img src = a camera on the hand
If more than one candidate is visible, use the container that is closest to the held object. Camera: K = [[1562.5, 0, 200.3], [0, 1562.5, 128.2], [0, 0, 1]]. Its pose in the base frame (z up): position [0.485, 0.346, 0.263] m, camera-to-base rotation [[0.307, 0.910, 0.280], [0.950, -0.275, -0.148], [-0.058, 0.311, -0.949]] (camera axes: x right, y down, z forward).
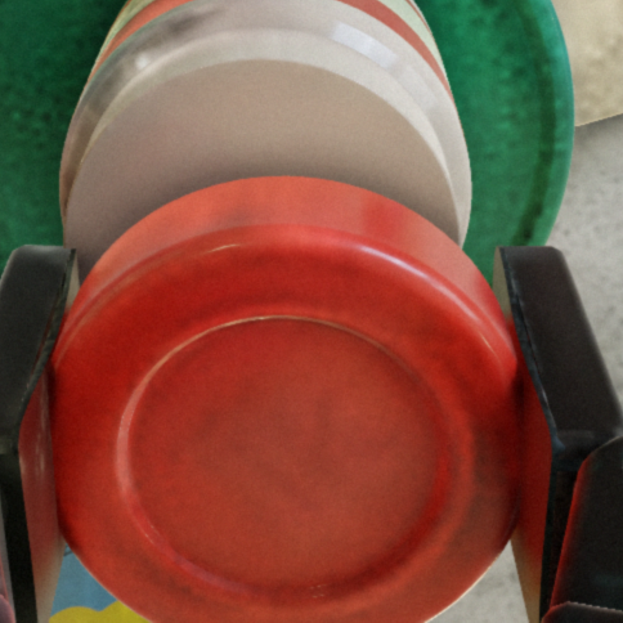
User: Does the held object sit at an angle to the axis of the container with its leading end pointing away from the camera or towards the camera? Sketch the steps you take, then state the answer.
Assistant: Leading end at [284, 385]
10 mm back along its center line: [282, 441]
If it were straight, that would be at [284, 437]
The difference has a component of 4.4 px away from the camera
At about 9.87 px/mm, that's 4.4 / 9.87 = 0.4 mm
Its back end leans asin(0.4 / 10) = 2° that way, so its leading end points towards the camera
Final answer: Towards

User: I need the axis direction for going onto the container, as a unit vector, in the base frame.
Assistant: [0.00, 0.00, -1.00]

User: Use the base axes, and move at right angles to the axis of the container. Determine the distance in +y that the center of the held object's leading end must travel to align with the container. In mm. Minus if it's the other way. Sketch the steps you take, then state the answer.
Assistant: Move right ≈ -2.8 mm, along [0.32, 0.95, 0.00]
Move away from the camera ≈ -10.2 mm, along [0.95, -0.32, 0.00]
y: -2.8 × 0.95 + -10.2 × -0.32 = 0.6 mm
Final answer: 0.6

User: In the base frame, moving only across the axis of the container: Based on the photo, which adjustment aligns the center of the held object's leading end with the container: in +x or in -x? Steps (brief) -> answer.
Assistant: Move right ≈ -2.8 mm, along [0.32, 0.95, 0.00]
Move away from the camera ≈ -10.2 mm, along [0.95, -0.32, 0.00]
x: -2.8 × 0.32 + -10.2 × 0.95 = -10.6 mm
Final answer: -x

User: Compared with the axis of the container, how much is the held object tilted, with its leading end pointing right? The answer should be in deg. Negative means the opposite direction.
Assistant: 1

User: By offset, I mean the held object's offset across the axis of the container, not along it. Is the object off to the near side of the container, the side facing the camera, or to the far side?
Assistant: far

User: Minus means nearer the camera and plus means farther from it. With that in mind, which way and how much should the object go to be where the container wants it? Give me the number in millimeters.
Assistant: -10.2 mm

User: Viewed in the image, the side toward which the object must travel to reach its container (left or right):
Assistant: Left

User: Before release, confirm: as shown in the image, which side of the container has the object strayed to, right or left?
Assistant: Right

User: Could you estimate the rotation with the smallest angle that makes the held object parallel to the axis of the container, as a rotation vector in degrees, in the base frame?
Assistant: [-1, -2, 0]

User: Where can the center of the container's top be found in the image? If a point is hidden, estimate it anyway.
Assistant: [260, 249]

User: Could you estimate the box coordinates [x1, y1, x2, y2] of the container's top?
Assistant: [62, 57, 462, 425]

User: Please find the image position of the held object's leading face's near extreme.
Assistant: [292, 174]

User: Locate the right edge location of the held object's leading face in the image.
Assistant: [515, 396]

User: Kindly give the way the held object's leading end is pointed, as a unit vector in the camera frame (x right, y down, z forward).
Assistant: [0.07, -0.35, 0.93]

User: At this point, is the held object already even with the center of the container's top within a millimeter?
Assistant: No

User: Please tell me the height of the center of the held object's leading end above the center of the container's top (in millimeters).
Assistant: 9.0

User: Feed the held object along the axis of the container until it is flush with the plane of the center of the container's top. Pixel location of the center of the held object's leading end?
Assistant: [285, 343]

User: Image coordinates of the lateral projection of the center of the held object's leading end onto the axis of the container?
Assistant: [258, 286]
